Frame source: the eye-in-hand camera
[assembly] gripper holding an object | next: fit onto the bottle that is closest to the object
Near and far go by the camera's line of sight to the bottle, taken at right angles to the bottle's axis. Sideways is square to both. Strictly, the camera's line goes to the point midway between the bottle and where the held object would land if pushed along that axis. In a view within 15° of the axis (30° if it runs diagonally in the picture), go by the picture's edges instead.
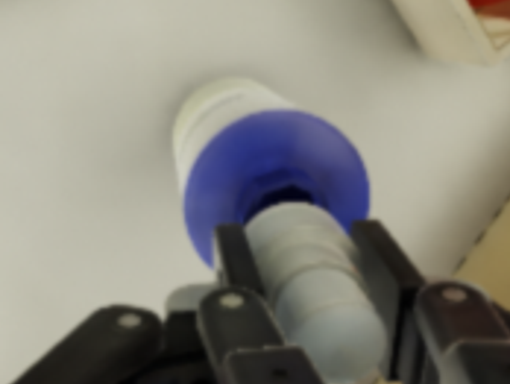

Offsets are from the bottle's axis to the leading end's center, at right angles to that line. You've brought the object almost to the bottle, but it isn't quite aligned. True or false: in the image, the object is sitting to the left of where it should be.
True
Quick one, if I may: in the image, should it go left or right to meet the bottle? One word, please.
right
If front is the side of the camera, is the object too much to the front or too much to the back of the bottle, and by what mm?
Too much to the back, 6 mm.
